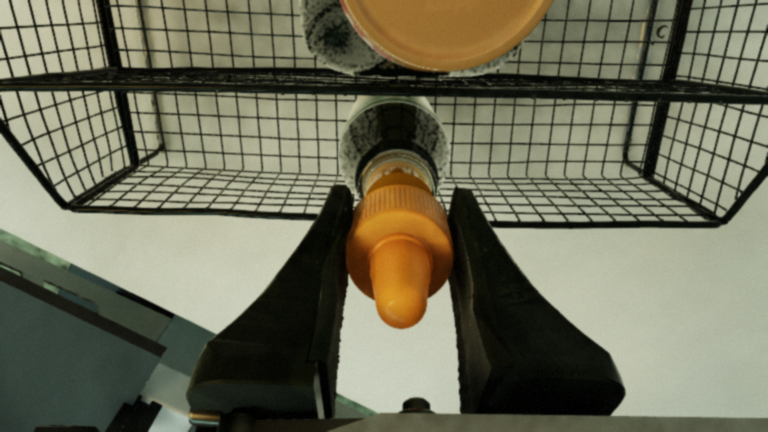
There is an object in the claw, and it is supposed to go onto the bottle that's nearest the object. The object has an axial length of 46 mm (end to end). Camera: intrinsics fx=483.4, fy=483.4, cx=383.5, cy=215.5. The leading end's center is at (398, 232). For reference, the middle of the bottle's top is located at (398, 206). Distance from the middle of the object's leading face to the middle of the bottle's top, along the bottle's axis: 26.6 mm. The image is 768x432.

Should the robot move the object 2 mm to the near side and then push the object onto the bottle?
Not yet. That move goes the wrong way. Shift the object 2 mm to the far side. Then push it straight on.
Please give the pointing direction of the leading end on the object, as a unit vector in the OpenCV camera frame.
[0.01, -0.38, 0.93]
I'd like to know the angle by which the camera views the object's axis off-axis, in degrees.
24
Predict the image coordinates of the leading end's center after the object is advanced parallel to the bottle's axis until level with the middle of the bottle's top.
(396, 202)
